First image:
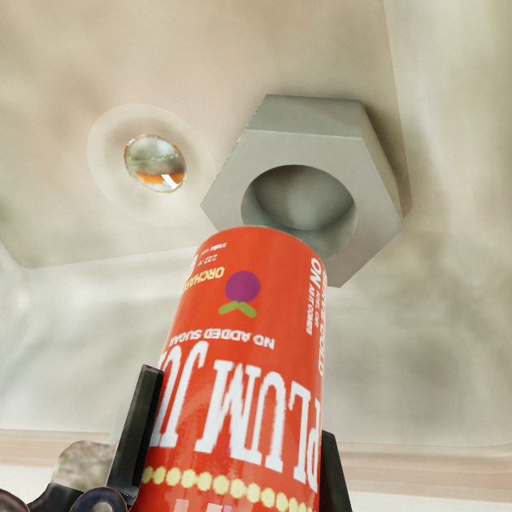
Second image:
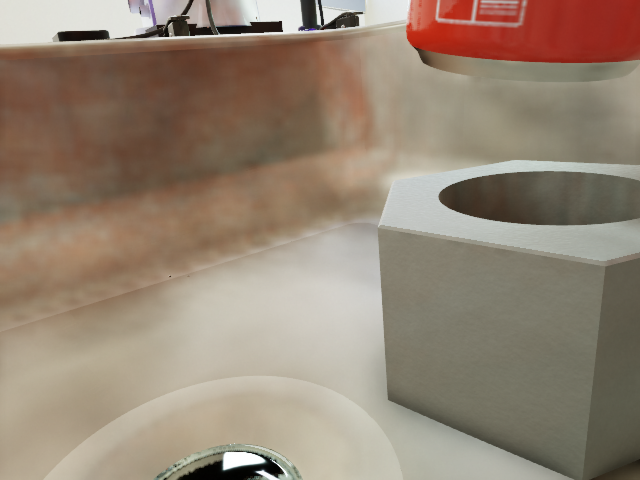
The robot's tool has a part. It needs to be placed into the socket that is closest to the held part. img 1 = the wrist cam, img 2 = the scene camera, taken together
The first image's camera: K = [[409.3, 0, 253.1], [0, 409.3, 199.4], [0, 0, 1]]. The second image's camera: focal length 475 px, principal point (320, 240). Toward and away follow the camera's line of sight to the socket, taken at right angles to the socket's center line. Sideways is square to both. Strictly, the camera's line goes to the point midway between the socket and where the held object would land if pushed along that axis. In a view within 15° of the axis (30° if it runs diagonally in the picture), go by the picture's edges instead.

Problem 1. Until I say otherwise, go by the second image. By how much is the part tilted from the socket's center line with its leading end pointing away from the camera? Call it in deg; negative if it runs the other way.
7.0
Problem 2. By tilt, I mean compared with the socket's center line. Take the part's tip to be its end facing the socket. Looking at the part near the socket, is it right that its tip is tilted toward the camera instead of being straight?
No
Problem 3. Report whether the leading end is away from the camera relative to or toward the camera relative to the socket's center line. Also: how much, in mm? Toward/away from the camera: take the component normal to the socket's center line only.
Toward, 9.0 mm
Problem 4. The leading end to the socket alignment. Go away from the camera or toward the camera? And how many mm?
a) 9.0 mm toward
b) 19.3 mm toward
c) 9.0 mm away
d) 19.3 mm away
c
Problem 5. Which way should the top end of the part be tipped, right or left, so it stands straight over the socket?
It should be tipped left.
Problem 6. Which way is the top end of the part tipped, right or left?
It's tipped right.
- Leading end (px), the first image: (261, 262)
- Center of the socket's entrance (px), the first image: (297, 216)
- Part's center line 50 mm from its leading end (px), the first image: (240, 375)
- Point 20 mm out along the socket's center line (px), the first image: (292, 240)
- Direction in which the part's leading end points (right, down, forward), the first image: [0.16, -0.68, 0.72]
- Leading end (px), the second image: (519, 64)
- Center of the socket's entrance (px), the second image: (544, 193)
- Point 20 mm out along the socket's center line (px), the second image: (549, 120)
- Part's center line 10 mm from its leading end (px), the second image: (528, 20)
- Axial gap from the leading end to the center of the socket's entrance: 35.1 mm
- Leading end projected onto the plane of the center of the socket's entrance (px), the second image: (514, 201)
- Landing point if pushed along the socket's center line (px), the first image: (274, 217)
